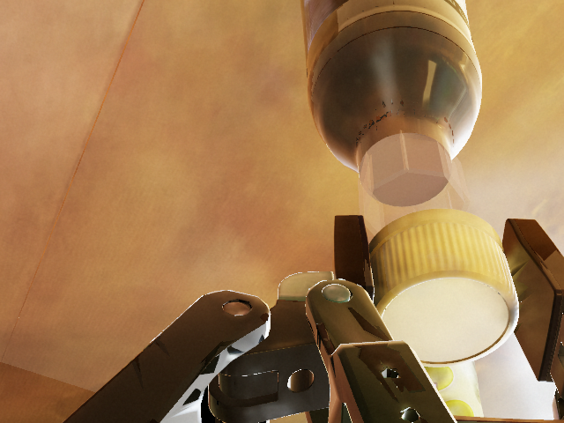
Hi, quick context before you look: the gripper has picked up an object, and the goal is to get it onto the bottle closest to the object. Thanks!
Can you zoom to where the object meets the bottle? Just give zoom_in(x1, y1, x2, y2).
zoom_in(274, 100, 564, 390)
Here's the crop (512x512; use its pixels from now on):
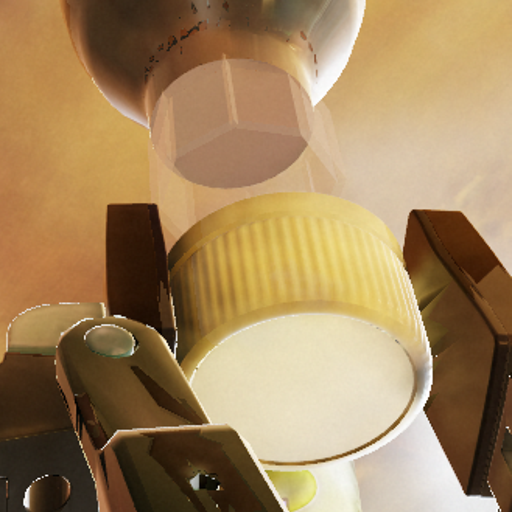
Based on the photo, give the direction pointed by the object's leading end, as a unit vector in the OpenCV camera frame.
[0.04, -0.64, 0.77]
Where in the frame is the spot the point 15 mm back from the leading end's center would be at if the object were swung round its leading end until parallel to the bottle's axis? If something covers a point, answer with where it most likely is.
(293, 368)
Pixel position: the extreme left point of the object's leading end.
(158, 303)
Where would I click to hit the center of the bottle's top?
(246, 196)
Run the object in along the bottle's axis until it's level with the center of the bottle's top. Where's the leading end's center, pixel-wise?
(266, 211)
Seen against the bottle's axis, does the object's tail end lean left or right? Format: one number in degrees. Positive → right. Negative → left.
+1
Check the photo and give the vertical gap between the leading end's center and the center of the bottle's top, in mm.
15.4
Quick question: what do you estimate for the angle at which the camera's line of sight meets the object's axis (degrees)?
45
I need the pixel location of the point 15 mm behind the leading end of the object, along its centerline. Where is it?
(295, 367)
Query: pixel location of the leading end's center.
(279, 285)
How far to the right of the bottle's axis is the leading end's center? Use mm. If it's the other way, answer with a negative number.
+2.5
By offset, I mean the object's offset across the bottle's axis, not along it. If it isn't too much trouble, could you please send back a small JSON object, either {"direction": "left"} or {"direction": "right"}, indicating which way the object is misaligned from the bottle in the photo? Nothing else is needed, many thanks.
{"direction": "right"}
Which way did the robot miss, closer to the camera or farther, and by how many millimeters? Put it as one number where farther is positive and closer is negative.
+3.5 mm
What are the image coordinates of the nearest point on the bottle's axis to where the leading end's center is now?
(258, 269)
